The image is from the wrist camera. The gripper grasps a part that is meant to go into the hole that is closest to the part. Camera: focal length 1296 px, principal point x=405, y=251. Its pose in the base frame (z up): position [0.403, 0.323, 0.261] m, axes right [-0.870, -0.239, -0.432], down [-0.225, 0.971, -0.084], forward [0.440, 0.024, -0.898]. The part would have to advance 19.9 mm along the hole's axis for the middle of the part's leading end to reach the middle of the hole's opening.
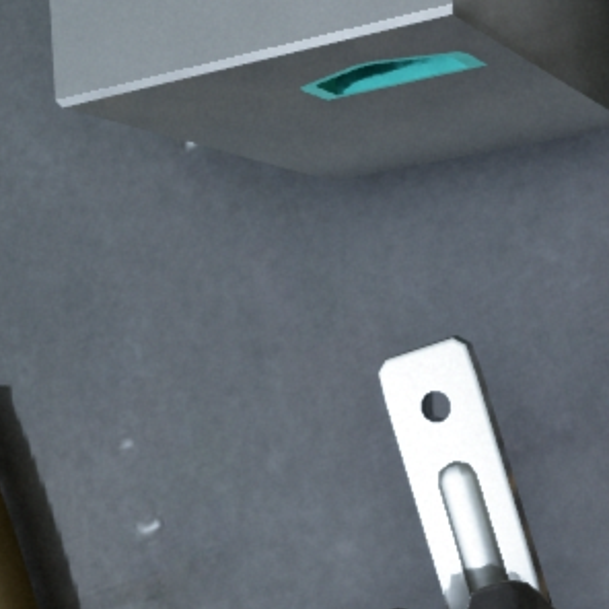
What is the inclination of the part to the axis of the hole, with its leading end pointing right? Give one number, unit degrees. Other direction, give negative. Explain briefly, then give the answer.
Leading end at x=420, y=347
10 mm back along its center line: x=463, y=489
If it were straight, that would be at x=434, y=495
The difference has a component of 29.4 px right
At about 14.88 px/mm, that's 29.4 / 14.88 = 2.0 mm
Its tail end leans asin(2.0 / 10) = 12° that way, so its leading end points left
=> -12
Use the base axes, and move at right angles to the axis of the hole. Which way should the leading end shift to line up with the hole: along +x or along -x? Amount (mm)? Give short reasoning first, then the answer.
Move right ≈ -0.7 mm, along [-0.85, -0.33, -0.42]
Move to the far side ≈ 1.8 mm, along [0.39, 0.15, -0.91]
x: -0.7 × -0.85 + 1.8 × 0.39 = 1.3 mm
=> 1.3 mm +x
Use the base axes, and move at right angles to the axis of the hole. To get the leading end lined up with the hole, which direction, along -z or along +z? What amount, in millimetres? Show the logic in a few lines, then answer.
Move right ≈ -0.7 mm, along [-0.85, -0.33, -0.42]
Move to the far side ≈ 1.8 mm, along [0.39, 0.15, -0.91]
z: -0.7 × -0.42 + 1.8 × -0.91 = -1.3 mm
=> 1.3 mm -z
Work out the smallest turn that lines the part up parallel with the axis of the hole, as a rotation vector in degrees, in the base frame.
[3, 1, -11]
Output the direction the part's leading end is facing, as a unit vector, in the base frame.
[0.53, -0.85, 0.06]
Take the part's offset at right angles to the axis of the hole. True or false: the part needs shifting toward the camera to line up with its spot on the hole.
False
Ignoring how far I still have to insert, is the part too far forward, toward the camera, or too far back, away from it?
It's too far forward.
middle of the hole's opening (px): x=384, y=73
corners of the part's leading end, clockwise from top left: x=372, y=362, x=463, y=331, x=469, y=331, x=379, y=361
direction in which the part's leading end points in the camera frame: [-0.29, -0.95, 0.16]
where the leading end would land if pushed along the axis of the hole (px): x=394, y=65
